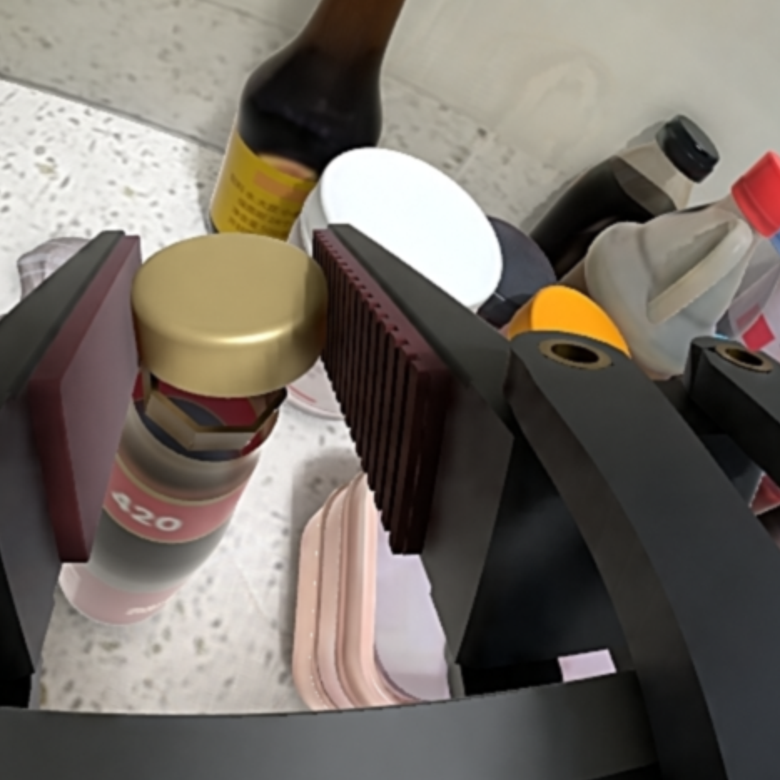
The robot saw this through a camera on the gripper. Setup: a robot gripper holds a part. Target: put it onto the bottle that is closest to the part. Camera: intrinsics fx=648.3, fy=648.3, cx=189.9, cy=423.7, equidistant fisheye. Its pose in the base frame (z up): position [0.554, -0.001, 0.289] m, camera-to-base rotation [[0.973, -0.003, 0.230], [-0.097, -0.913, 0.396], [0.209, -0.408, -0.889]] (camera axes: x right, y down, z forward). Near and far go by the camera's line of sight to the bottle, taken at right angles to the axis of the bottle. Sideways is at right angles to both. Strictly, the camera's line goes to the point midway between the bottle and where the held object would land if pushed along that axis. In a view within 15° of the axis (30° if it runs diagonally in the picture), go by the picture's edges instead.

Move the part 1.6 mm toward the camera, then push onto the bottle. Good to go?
Not yet. Swing the part's top 22° right and 13° toward the camera, pivoting on its bottom. Then make that move, and push it straight on.
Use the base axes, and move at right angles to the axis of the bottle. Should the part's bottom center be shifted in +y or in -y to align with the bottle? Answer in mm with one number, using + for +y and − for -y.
-1.9
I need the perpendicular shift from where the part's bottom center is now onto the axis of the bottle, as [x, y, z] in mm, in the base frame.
[0.0, -1.9, 0.0]
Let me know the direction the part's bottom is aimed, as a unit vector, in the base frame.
[0.22, -0.36, -0.91]
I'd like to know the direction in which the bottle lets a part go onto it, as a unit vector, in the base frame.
[0.00, 0.00, -1.00]
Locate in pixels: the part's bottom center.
(230, 334)
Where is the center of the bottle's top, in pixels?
(218, 368)
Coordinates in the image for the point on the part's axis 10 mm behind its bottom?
(228, 287)
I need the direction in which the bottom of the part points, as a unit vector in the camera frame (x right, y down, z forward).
[0.06, 0.70, 0.71]
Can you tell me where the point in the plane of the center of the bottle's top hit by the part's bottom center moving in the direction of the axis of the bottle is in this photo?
(217, 360)
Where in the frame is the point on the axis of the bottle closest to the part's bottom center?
(231, 343)
